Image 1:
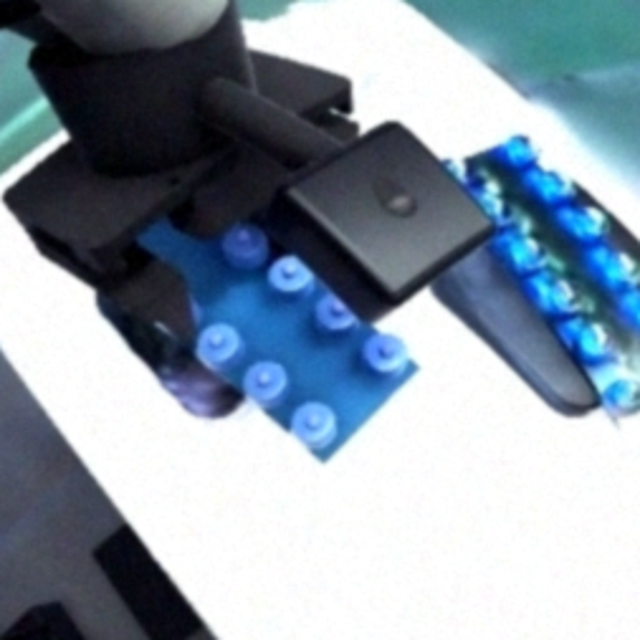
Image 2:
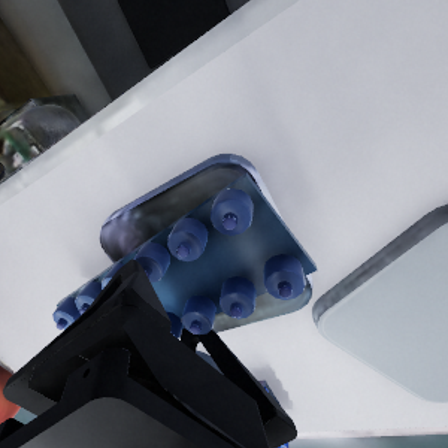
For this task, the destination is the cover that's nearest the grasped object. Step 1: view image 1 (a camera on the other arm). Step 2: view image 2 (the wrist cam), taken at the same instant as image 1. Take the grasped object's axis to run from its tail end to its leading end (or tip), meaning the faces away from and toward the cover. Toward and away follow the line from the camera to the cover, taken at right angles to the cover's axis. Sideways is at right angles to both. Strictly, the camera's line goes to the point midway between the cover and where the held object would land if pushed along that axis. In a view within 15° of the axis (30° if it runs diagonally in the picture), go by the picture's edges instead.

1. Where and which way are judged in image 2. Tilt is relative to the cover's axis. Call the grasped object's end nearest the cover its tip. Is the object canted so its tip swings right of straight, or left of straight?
Right

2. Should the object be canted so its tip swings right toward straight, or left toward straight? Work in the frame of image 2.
Left

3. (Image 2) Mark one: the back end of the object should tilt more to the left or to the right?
right

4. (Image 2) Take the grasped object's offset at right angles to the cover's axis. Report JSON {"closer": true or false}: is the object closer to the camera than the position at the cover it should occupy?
{"closer": false}

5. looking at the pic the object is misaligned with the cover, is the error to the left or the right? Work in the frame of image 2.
to the left

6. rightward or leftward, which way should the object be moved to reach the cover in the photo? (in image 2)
rightward

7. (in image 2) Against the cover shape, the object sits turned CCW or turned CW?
CCW

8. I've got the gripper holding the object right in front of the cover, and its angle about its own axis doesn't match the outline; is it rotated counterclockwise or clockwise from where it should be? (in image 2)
It's rotated 8.5° counterclockwise from where it should be.
